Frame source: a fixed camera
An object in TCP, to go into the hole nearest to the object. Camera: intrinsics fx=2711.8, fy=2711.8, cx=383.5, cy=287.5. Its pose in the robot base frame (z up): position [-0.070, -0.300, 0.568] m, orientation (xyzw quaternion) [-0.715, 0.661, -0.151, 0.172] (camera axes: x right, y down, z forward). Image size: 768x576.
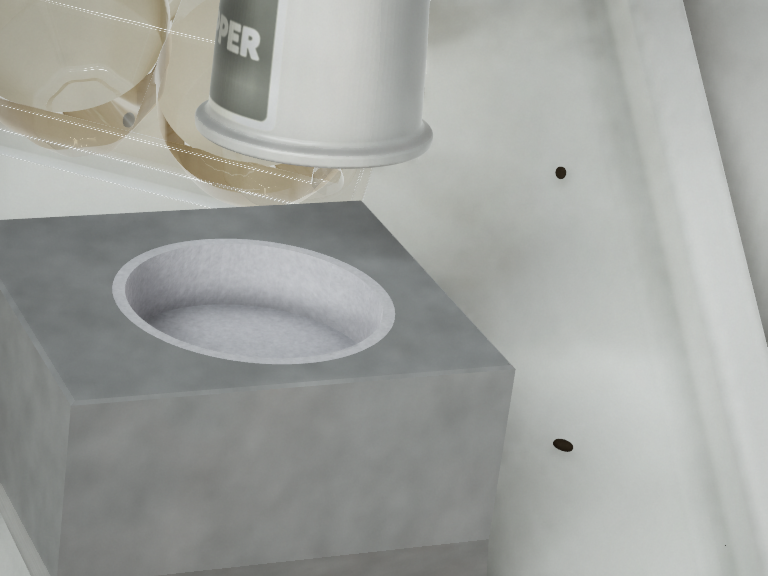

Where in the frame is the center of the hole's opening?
(254, 298)
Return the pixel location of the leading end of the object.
(313, 135)
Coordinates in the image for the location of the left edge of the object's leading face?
(194, 124)
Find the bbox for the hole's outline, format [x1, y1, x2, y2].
[125, 243, 382, 358]
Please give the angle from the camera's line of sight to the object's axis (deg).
74
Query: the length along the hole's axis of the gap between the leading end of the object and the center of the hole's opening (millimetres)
33
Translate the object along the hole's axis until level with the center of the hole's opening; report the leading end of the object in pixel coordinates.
(295, 287)
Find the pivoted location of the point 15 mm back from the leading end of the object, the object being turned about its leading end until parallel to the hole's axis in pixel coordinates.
(321, 62)
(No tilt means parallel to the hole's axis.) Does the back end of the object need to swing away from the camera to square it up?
No
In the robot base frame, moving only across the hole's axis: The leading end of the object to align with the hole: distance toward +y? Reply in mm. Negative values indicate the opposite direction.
7
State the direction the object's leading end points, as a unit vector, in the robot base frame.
[-0.70, 0.05, -0.71]
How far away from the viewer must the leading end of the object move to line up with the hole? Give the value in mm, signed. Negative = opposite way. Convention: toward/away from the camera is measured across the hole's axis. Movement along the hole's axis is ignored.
-7
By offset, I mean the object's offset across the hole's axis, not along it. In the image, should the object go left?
Yes
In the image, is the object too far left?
No
